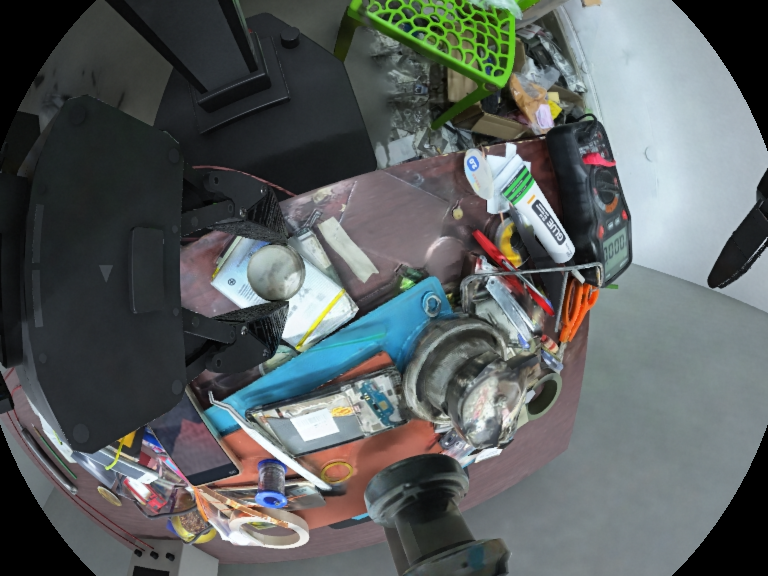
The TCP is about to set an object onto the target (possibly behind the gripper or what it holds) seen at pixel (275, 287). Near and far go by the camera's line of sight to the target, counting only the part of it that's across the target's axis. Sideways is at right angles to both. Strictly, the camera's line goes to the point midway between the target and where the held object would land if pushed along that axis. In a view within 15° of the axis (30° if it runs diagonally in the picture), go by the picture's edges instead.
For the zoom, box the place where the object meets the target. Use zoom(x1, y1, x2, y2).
zoom(120, 180, 460, 520)
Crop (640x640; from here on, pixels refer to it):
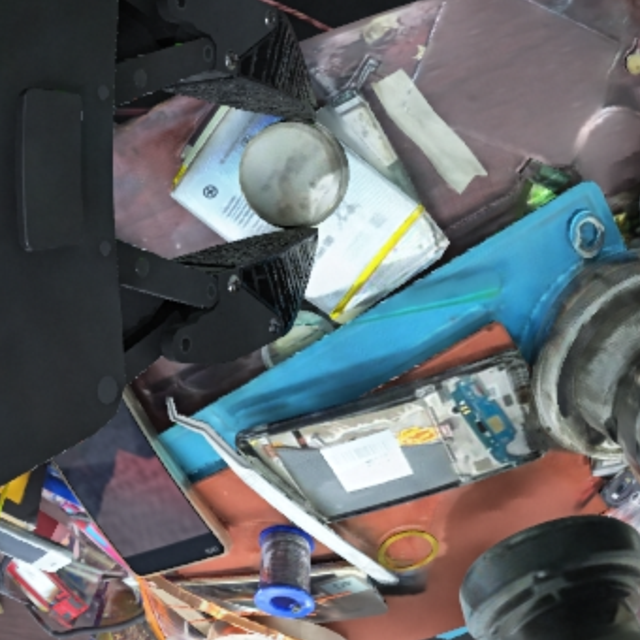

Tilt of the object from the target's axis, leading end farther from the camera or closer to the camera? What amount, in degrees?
12° farther

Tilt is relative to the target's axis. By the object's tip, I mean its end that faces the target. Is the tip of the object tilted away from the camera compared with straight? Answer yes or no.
yes

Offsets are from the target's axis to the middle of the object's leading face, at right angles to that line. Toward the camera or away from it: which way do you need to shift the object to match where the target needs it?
Away

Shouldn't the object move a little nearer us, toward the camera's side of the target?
No
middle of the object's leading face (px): (296, 174)
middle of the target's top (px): (292, 201)
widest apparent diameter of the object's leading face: 108 px
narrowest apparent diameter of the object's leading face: 104 px
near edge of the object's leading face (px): (323, 126)

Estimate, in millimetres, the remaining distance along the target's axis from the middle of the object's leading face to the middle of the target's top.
Hard to tell from this far: probably 2 to 26 mm. A closer look would help.
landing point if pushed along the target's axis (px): (301, 166)
